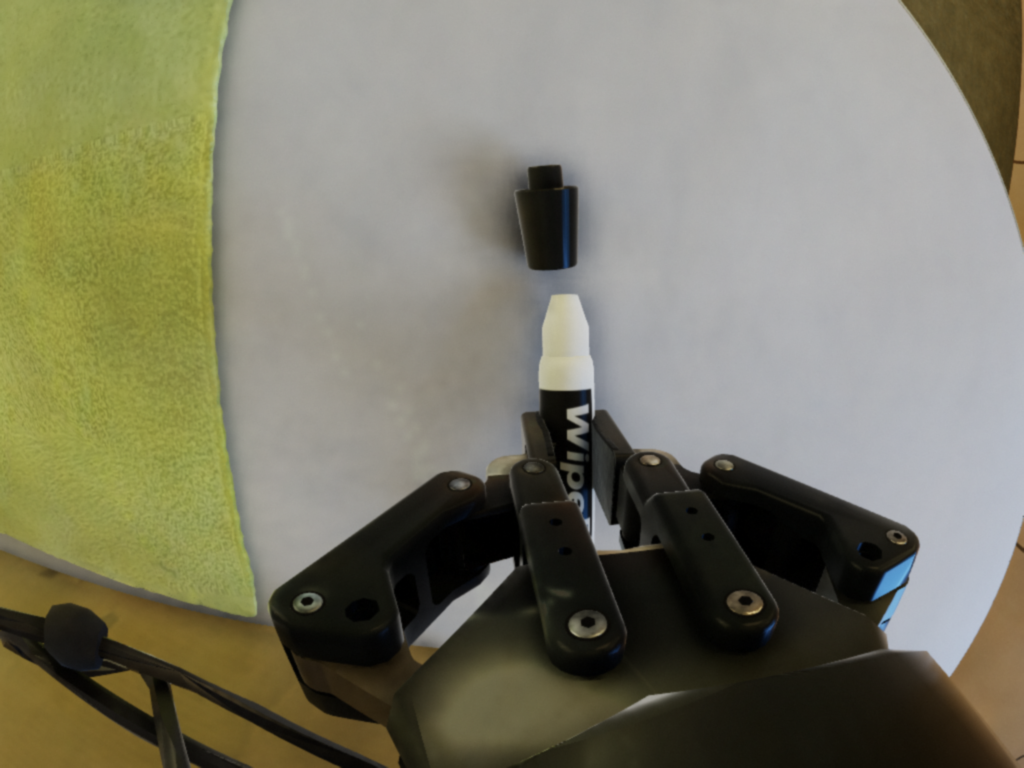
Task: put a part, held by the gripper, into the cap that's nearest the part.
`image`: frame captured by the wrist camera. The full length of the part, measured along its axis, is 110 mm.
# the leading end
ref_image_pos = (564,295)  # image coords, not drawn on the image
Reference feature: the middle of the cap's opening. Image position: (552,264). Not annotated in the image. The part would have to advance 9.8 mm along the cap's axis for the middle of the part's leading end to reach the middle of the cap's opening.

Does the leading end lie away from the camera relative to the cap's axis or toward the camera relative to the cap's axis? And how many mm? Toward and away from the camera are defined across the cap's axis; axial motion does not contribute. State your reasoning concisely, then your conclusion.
Leading end at (564,295), cap at (552,264)
Gap along the axis ≈ 9.8 mm
Pushed straight in, it lands at (562,264)
Its miss has a component of 0.1 px toward the camera
Scale that way ≈ 0.59 px/mm
Offset = 0.1 / 0.59 = 0.2 mm
Answer: 0.2 mm toward
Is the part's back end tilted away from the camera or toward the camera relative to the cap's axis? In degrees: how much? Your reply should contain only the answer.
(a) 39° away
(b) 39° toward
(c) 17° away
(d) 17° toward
d
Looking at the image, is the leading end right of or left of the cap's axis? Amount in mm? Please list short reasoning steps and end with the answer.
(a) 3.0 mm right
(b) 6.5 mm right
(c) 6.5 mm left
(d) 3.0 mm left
Leading end at (564,295), cap at (552,264)
Gap along the axis ≈ 9.8 mm
Pushed straight in, it lands at (562,264)
Its miss has a component of 9.9 px right
Scale that way ≈ 3.29 px/mm
Offset = 9.9 / 3.29 = 3.0 mm
Answer: a
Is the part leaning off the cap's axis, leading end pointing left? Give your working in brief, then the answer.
Leading end at (564,295)
50 mm back along its center line: (566,454)
If it were straight, that would be at (572,437)
The difference has a component of 6.9 px left
At about 3.01 px/mm, that's 6.9 / 3.01 = 2.3 mm
Its back end leans asin(2.3 / 50) = 3° that way, so its leading end points right
Answer: no
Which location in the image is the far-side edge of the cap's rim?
(552,260)
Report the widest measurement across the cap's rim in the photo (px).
48
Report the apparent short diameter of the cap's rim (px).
9
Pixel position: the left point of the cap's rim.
(528,266)
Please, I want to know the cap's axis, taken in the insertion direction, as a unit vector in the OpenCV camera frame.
[-0.10, -0.91, -0.39]
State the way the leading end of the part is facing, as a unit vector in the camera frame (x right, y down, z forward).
[-0.02, -0.99, -0.11]
